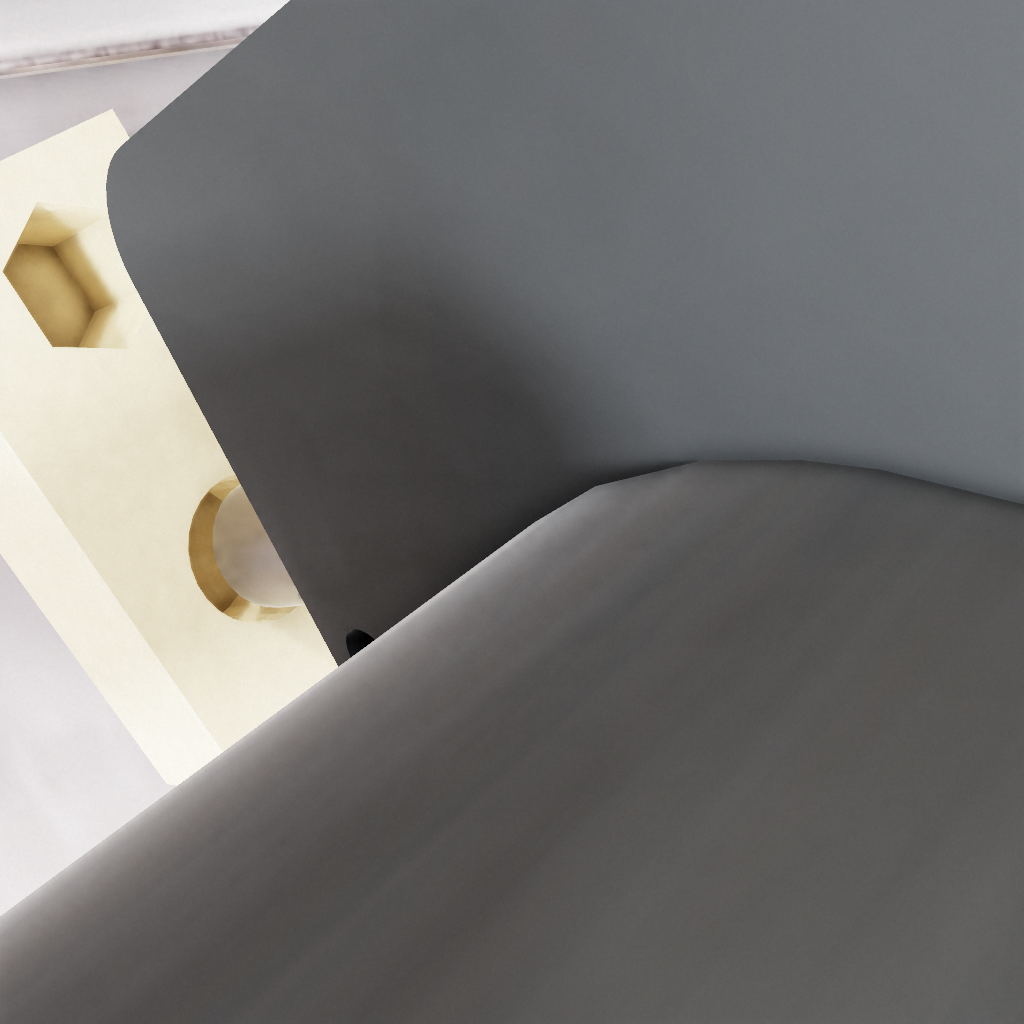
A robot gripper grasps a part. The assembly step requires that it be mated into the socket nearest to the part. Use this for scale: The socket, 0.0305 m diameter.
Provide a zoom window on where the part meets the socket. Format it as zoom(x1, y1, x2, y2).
zoom(120, 430, 400, 710)
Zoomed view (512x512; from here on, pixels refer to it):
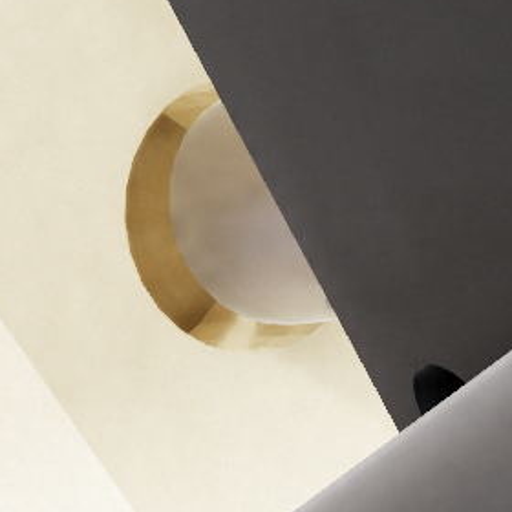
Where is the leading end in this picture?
(270, 206)
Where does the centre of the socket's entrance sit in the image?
(250, 214)
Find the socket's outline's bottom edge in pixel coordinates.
(267, 352)
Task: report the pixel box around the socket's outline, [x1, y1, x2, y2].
[125, 77, 364, 353]
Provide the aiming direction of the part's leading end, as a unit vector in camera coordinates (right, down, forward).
[-0.67, 0.14, 0.73]
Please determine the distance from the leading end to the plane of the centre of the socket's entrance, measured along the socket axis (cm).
0.2
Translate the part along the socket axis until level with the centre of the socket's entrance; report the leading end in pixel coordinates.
(262, 207)
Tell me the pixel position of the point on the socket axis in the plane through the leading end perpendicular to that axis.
(257, 213)
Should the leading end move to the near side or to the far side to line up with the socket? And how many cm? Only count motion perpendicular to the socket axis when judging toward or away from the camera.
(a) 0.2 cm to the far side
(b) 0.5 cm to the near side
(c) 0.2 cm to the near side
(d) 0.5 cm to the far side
c
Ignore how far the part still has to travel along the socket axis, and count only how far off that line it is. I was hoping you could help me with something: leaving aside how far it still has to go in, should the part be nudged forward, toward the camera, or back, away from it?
forward
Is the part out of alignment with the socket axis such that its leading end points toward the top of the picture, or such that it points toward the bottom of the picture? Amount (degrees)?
3° down
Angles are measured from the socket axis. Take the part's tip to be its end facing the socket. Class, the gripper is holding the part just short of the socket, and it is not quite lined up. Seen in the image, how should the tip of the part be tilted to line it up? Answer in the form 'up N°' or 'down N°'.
up 3°
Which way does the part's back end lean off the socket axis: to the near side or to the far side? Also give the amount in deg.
1° to the near side
